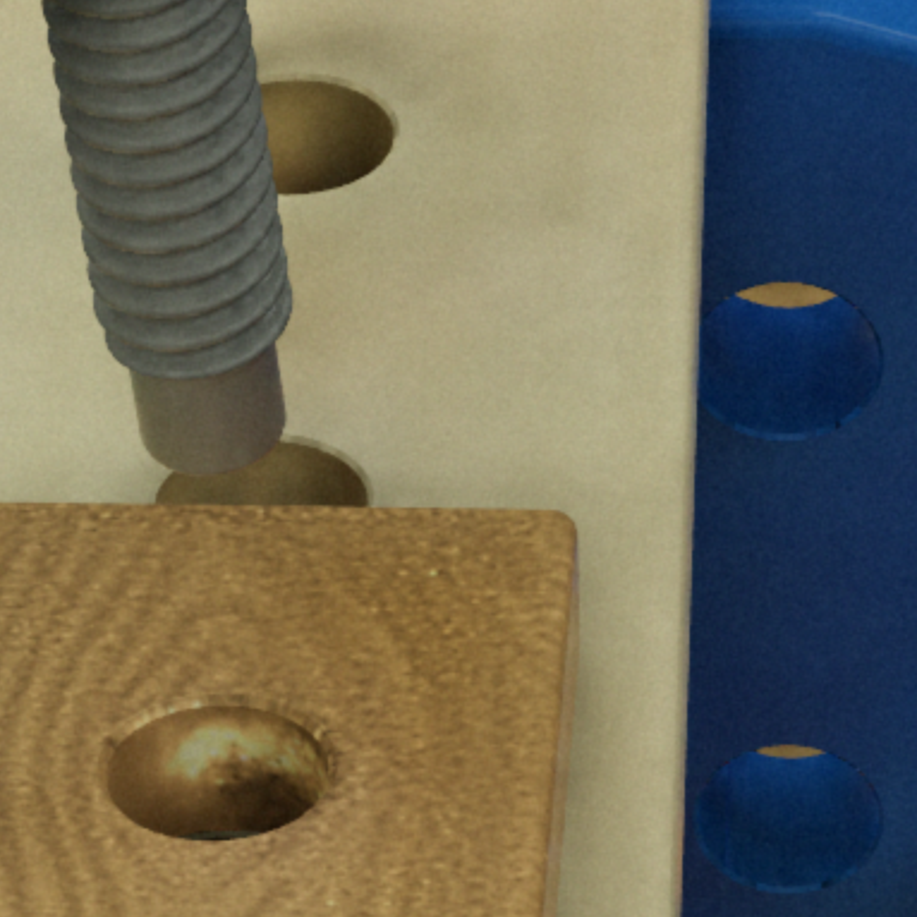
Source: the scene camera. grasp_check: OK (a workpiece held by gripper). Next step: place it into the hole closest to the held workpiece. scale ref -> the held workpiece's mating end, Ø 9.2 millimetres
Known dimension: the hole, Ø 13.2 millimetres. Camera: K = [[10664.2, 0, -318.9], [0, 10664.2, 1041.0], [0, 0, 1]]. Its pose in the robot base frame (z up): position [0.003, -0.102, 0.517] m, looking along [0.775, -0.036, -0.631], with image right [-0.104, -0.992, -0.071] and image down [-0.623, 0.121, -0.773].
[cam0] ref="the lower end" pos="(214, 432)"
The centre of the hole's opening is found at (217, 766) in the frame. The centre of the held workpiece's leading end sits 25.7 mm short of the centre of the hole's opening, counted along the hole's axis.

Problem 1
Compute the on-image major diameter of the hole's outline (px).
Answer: 223 px
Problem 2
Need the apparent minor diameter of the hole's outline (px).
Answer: 136 px
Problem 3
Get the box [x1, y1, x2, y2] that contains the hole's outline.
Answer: [105, 698, 328, 835]
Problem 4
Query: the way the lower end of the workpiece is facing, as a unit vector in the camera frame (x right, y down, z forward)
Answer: [0.16, 0.71, 0.69]
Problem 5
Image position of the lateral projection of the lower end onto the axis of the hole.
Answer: (199, 413)
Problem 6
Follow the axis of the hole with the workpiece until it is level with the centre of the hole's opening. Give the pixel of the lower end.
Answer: (231, 785)
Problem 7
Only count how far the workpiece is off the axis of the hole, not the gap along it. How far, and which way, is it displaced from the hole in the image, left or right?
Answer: 0.8 mm right
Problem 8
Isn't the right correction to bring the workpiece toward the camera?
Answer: No
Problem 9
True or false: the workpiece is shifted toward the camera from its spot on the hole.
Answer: True
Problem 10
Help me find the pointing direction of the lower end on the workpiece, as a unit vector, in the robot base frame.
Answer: [0.08, -0.09, -0.99]
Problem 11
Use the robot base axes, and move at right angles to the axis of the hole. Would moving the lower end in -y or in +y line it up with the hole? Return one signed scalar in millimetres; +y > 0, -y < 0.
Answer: 0.6
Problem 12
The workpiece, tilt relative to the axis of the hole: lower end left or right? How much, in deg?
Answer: Right, 5°
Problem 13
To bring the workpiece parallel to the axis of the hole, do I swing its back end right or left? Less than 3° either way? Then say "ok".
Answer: Right
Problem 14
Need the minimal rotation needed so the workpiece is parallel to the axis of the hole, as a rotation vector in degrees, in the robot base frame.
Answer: [5, 4, 0]
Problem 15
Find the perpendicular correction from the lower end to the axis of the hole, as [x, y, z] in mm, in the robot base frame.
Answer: [1.9, 0.6, 0.0]
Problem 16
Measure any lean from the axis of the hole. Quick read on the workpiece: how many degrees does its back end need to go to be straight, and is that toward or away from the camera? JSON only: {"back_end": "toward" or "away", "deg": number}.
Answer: {"back_end": "away", "deg": 5}
